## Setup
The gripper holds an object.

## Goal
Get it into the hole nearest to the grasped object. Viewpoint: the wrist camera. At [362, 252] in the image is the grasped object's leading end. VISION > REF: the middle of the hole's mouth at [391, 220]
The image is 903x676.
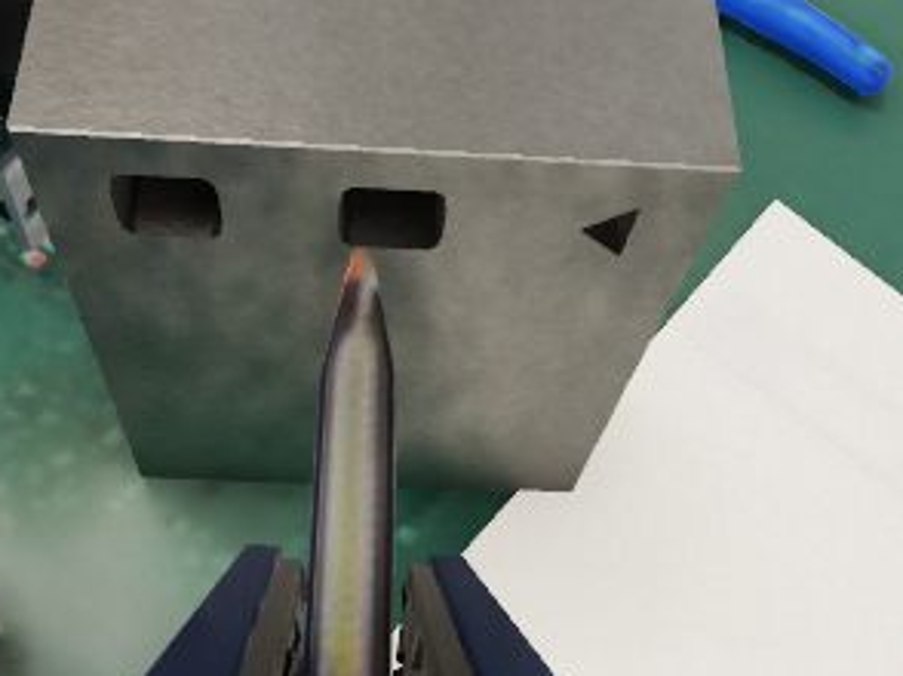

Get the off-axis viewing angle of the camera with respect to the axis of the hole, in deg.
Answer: 42 degrees

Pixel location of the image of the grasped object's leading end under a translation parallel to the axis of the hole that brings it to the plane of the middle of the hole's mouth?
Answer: [364, 181]

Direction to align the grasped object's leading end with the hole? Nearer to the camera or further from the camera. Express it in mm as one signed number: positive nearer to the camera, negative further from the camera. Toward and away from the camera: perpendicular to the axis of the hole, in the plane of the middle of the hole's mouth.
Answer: -6

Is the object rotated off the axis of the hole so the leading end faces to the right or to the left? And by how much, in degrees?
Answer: 0 degrees

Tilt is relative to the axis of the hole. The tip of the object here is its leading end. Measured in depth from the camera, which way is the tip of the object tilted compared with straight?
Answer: Toward the camera
